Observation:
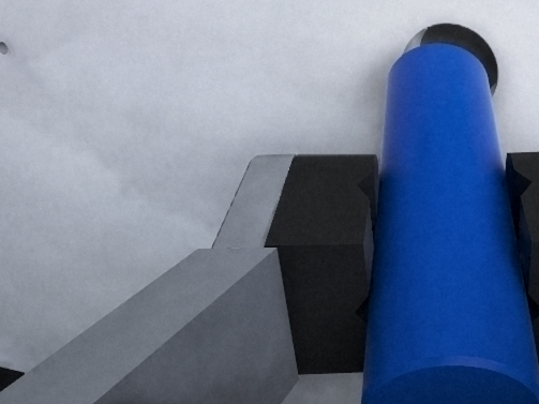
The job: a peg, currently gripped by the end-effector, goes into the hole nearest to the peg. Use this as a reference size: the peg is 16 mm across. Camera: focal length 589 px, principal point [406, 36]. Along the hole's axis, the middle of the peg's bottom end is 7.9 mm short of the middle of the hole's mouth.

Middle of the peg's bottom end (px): [437, 84]
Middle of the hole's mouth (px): [447, 72]
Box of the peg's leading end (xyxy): [386, 41, 487, 124]
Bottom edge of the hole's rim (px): [447, 119]
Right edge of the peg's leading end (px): [488, 81]
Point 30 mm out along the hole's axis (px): [400, 132]
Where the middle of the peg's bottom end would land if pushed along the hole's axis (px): [447, 72]
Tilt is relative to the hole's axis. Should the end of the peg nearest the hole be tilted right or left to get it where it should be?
right
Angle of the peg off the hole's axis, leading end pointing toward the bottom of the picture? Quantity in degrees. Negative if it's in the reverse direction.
-20
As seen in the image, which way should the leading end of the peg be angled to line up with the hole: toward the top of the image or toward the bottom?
bottom
